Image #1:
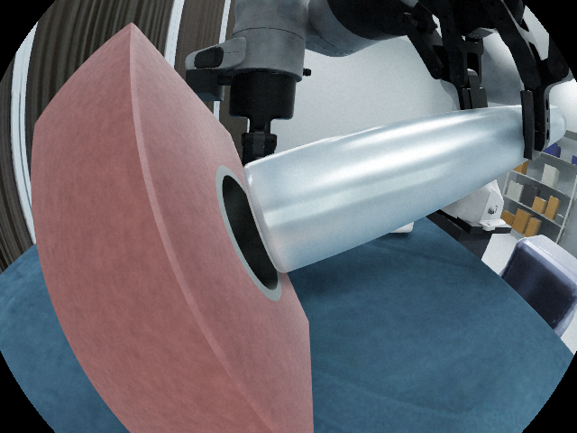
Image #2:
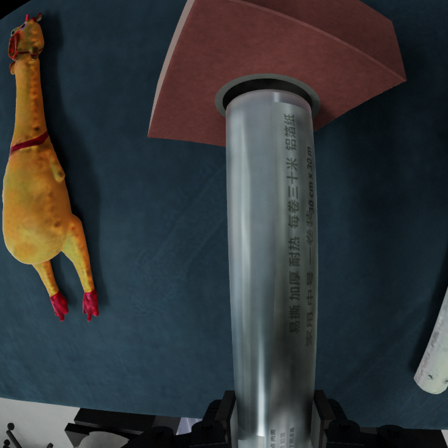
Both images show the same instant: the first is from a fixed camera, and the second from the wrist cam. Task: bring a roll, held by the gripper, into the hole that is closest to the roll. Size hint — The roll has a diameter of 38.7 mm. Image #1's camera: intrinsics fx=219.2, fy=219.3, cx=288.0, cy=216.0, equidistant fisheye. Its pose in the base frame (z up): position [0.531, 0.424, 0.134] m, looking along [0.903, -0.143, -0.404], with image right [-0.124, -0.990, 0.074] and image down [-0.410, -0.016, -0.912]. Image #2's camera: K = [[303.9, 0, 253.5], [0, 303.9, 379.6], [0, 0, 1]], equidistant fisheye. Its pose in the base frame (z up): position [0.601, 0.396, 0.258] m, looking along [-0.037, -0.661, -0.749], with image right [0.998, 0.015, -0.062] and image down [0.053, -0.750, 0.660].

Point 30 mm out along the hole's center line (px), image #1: (334, 197)
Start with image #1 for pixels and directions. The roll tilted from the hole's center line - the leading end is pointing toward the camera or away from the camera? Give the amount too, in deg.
Toward, 6 deg
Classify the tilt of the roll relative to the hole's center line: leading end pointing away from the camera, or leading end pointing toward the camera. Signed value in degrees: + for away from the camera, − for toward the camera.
-6
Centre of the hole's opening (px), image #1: (252, 231)
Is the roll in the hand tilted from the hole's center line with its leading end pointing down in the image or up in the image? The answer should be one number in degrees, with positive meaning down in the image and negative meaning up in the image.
-4
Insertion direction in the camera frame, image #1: [-0.92, 0.39, 0.05]
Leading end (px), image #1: (259, 220)
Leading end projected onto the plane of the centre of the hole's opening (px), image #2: (268, 101)
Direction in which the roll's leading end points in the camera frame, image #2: [-0.02, -0.94, -0.35]
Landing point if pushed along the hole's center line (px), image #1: (249, 224)
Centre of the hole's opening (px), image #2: (267, 104)
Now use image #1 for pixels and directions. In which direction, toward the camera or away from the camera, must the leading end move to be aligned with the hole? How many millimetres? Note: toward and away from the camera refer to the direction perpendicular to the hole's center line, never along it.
Away, 0.7 mm
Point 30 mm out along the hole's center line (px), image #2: (265, 154)
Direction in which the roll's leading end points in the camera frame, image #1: [-0.94, 0.33, -0.05]
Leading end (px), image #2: (268, 107)
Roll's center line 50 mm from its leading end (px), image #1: (388, 176)
